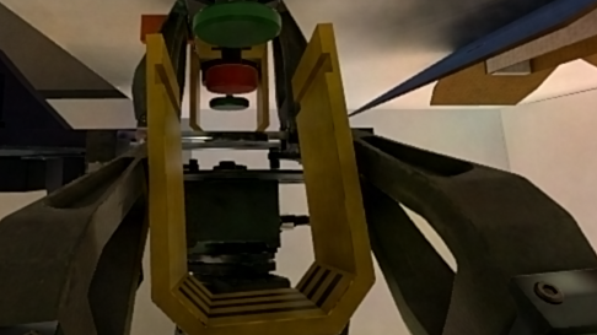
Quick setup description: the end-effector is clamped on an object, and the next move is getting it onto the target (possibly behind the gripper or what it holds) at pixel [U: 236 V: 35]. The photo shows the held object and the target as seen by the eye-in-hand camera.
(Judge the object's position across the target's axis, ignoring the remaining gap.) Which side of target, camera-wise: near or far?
Far.

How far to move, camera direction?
4 mm toward the camera.

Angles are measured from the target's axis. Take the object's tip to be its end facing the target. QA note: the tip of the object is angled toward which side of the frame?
Left

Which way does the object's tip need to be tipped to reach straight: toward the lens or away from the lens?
Toward the lens, by 8°.

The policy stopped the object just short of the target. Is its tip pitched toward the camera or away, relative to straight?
Its tip is pitched away from the camera.

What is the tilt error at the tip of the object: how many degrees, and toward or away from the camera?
8° away from the camera
